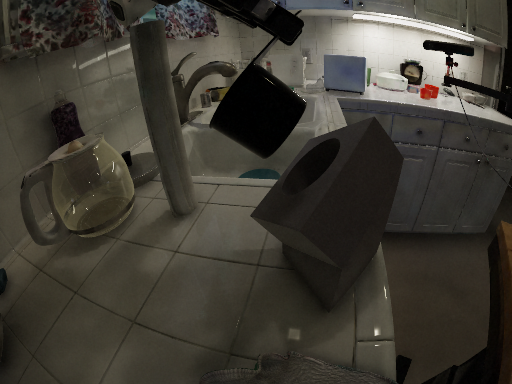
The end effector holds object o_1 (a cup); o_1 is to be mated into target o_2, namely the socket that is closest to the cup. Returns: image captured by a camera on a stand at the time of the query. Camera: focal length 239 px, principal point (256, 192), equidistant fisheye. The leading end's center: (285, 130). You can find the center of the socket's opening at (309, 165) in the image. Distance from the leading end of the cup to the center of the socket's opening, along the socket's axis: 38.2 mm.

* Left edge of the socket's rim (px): (282, 192)
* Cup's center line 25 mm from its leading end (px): (264, 115)
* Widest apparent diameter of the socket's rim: 77 px
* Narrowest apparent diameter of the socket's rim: 26 px
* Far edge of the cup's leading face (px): (282, 127)
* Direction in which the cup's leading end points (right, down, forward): [0.82, 0.54, 0.18]
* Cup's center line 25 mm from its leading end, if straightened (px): (266, 112)
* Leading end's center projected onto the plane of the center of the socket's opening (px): (312, 158)
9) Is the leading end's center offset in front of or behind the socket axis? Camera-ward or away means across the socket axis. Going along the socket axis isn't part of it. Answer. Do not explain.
Behind
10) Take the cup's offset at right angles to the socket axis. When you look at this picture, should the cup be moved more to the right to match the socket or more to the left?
left
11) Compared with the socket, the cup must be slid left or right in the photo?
Left
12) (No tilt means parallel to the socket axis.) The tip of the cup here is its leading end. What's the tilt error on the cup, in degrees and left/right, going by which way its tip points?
9° right
